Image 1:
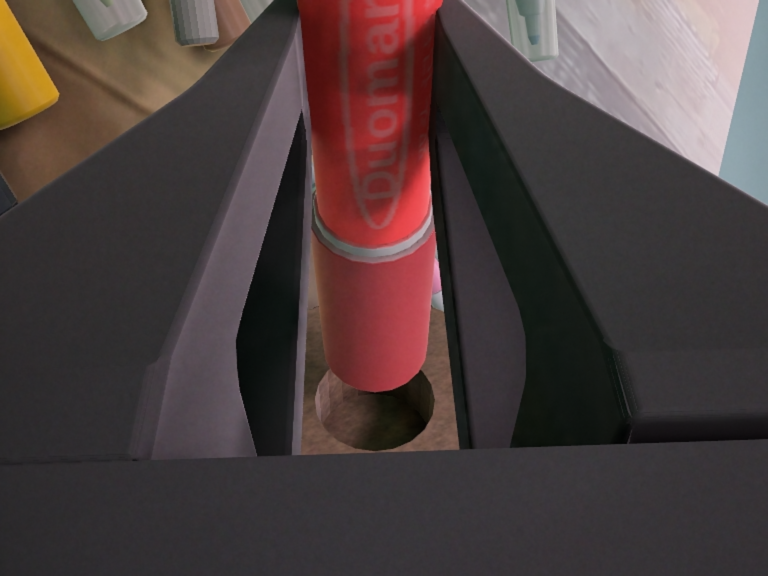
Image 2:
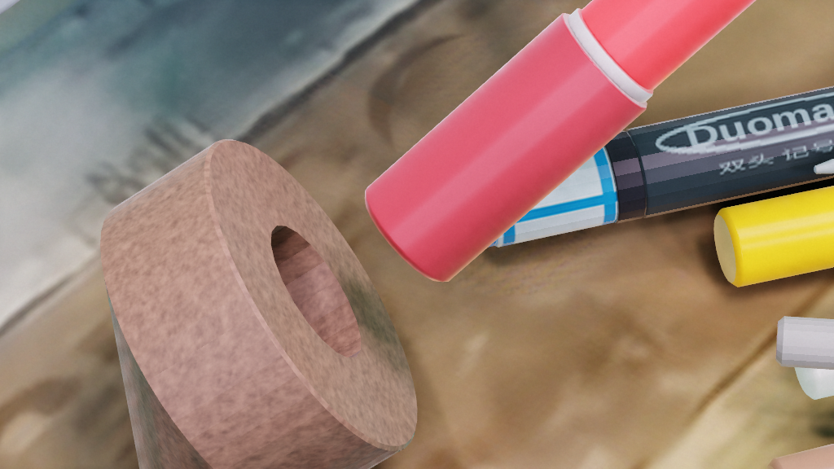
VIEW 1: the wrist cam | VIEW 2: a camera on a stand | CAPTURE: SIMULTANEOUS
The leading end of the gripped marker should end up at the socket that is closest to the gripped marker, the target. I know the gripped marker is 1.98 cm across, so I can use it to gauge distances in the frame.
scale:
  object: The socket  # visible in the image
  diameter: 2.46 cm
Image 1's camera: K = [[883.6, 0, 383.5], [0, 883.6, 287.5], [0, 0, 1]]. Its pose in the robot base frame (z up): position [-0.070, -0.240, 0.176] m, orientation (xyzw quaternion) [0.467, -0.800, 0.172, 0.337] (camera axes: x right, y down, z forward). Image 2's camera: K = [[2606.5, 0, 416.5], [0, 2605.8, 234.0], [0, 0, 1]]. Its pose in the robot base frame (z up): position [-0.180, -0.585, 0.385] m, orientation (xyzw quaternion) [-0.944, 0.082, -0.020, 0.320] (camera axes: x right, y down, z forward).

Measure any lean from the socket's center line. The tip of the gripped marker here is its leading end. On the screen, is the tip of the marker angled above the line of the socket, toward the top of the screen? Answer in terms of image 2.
No
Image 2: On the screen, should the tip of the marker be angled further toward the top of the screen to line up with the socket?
Yes
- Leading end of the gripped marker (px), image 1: (375, 347)
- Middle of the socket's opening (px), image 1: (374, 399)
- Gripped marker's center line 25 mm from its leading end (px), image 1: (374, 276)
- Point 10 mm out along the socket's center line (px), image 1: (375, 370)
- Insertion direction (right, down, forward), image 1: [-0.01, 0.67, 0.74]
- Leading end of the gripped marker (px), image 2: (403, 238)
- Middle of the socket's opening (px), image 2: (316, 291)
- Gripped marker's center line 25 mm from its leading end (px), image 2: (518, 137)
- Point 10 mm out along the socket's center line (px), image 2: (366, 260)
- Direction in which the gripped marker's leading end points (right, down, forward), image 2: [-0.73, 0.64, 0.26]
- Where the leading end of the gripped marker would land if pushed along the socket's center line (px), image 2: (316, 291)
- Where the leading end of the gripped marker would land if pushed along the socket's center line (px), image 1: (375, 399)
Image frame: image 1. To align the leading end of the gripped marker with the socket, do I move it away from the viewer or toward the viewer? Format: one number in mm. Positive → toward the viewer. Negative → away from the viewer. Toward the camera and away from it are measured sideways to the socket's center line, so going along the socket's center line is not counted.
0
